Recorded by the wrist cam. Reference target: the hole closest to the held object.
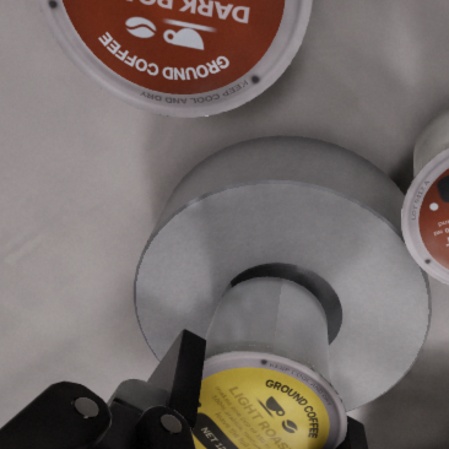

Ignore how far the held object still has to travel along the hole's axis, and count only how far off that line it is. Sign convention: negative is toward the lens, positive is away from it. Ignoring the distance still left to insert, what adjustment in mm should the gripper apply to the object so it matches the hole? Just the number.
-3
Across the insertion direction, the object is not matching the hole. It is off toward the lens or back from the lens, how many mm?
Back from the lens, 3 mm.
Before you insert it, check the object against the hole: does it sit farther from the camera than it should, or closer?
Farther
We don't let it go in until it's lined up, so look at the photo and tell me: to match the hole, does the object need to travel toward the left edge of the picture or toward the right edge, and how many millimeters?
Toward the right edge, 3 mm
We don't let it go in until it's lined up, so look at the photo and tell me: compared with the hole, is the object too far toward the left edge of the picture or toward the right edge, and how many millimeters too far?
Toward the left edge, 3 mm
